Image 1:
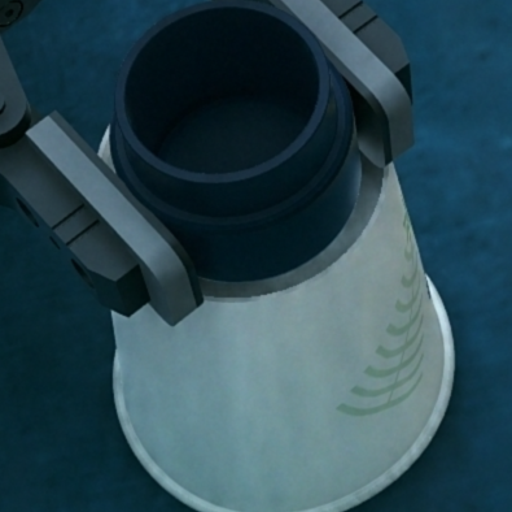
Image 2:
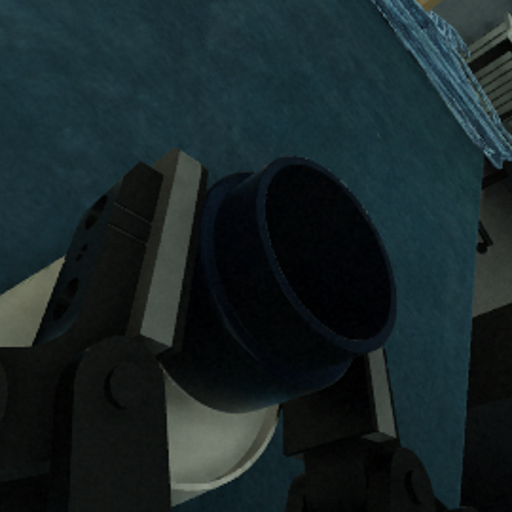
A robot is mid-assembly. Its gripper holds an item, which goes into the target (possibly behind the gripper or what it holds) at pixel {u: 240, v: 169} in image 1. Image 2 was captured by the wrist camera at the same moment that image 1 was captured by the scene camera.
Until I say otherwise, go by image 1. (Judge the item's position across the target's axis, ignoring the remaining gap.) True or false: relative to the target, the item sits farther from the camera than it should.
False
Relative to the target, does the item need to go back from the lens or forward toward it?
Back from the lens, 5.9 mm.
